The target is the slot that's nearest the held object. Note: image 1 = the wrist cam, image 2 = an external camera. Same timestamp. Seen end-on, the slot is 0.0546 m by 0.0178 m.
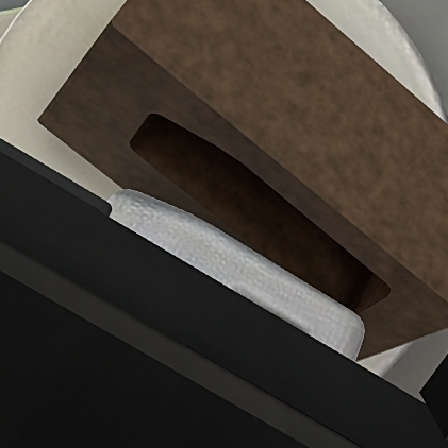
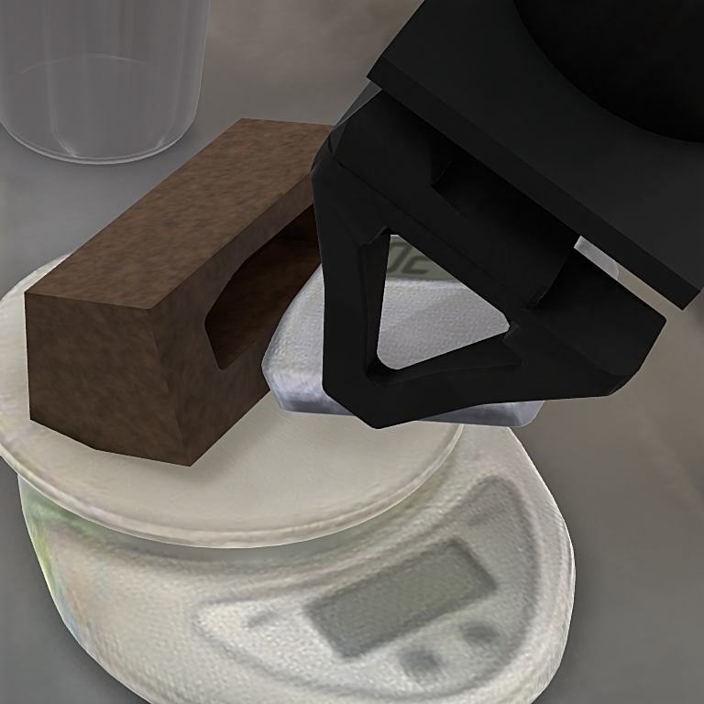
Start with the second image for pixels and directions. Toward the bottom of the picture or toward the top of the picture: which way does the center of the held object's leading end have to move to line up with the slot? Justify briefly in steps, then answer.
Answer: Leading end at x=316, y=307, slot at x=280, y=273
Gap along the axis ≈ 4.8 mm
Pushed straight in, it lands at x=298, y=304
Its miss has a component of 28.5 px toward the bottom of the picture
Scale that way ≈ 4.71 px/mm
Offset = 28.5 / 4.71 = 6.1 mm
Answer: Up
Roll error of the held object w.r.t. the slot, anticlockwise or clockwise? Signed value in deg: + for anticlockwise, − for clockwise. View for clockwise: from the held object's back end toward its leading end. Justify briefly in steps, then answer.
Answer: Across its leading end, its midline runs from x=305, y=275 to x=327, y=337
Matched to the slot, that would run from x=307, y=273 to x=325, y=340
So it's rolled about 7° anticlockwise
Answer: 7
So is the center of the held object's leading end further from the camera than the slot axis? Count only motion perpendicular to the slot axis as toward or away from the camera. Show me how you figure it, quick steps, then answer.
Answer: The second image: leading end at x=316, y=307, slot at x=280, y=273
The first image: leading end at x=238, y=264, slot at x=261, y=217
Let g be the gap along the axis, d the offset away from the second image's camera, and s the offset downward in the second image
s ≈ 6.1 mm
In the second image it looks 8.4 mm out along the axis: 0.82 g + 0.57 d = 8.4
In the first image it looks 0.6 mm across the axis (right is positive): 0.65 d - 0.76 s = 0.6
Solving: g = 4.6 mm, d = 8.1 mm
Answer: Yes
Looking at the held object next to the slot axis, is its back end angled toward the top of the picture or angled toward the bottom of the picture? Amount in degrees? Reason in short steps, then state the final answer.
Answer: Leading end at x=316, y=307
30 mm back along its center line: x=441, y=313
If it were straight, that would be at x=436, y=322
The difference has a component of 9.9 px toward the top of the picture
At about 4.85 px/mm, that's 9.9 / 4.85 = 2.0 mm
Its back end leans asin(2.0 / 30) = 4° that way, so its leading end points toward the bottom of the picture
Answer: Up, 4°
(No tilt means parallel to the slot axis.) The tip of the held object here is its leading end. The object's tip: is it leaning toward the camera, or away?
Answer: toward
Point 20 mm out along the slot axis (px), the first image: x=212, y=302
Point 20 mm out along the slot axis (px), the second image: x=359, y=283
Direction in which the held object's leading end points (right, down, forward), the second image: [-0.86, -0.05, 0.50]
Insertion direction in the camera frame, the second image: [-0.83, -0.12, 0.54]
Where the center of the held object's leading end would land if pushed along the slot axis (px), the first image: x=249, y=245
